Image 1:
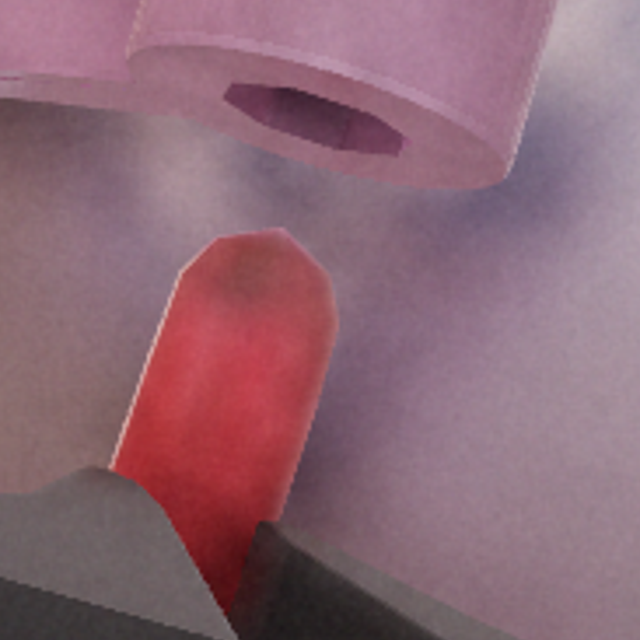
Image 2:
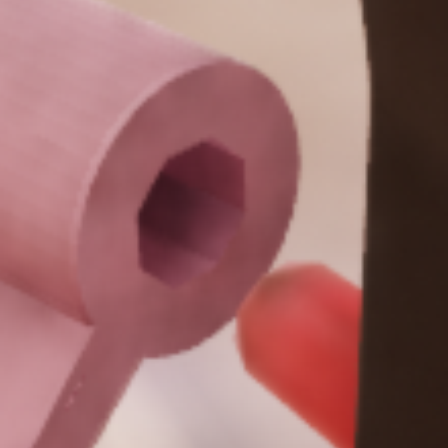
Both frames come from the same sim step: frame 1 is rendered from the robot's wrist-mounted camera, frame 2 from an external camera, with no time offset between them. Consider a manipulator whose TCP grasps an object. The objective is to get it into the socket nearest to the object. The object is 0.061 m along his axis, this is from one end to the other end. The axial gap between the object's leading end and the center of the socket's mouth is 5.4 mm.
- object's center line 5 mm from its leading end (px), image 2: (302, 329)
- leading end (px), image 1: (280, 226)
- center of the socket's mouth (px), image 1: (316, 120)
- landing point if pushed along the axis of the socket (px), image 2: (196, 262)
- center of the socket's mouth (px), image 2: (192, 213)
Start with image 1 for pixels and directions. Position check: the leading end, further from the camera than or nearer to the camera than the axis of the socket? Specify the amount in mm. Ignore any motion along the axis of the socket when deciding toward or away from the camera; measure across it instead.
4.0 mm further
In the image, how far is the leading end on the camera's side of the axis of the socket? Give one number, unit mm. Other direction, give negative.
-4.0
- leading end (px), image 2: (251, 289)
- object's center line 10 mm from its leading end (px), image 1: (226, 398)
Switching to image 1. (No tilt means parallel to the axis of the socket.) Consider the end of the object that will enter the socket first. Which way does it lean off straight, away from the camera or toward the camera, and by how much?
Toward the camera, 15°
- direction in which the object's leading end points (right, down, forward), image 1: [0.30, -0.95, -0.05]
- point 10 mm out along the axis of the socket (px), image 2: (295, 262)
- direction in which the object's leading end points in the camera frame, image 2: [-0.70, -0.60, 0.39]
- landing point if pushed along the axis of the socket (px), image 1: (307, 135)
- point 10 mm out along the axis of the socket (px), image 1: (265, 292)
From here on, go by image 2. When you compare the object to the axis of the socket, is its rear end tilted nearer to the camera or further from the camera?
further
